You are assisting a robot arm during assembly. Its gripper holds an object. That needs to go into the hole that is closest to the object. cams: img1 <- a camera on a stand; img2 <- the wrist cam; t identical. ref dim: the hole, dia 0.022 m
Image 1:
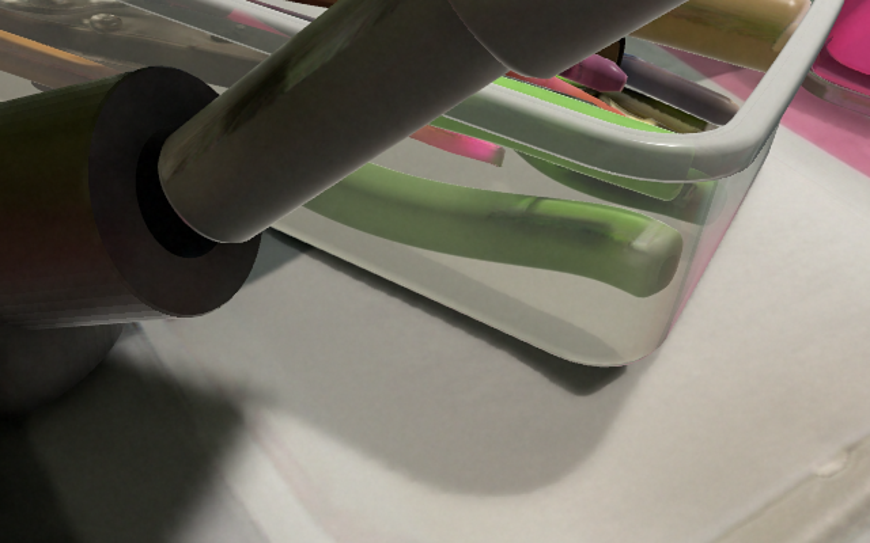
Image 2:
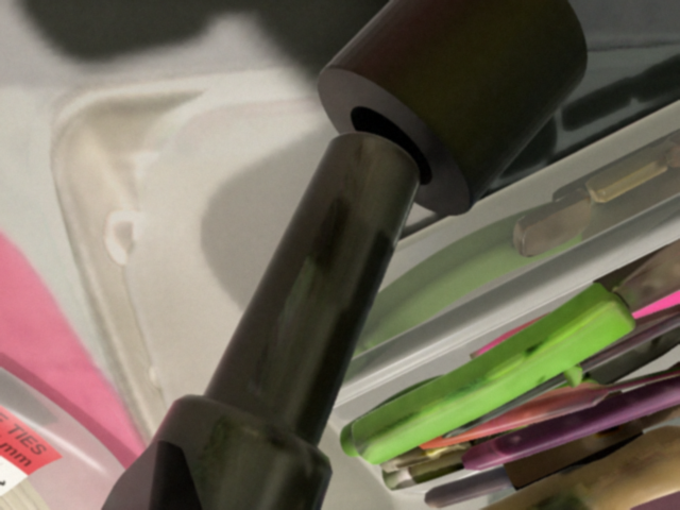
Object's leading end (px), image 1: [207, 190]
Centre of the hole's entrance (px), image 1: [185, 191]
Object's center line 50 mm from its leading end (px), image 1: [441, 19]
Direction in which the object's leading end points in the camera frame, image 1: [-0.76, 0.43, 0.48]
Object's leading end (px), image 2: [375, 162]
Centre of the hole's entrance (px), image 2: [390, 147]
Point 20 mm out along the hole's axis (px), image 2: [325, 216]
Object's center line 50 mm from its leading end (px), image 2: [275, 387]
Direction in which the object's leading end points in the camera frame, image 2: [0.37, -0.85, 0.37]
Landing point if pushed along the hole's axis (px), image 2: [389, 146]
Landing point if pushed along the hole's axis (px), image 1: [186, 193]
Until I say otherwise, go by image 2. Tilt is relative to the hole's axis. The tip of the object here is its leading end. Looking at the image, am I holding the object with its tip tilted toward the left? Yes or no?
Yes
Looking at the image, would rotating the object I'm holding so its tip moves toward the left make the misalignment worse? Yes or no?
Yes
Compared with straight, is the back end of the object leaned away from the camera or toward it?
Toward the camera
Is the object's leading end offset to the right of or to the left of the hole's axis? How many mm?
Left, 0.2 mm
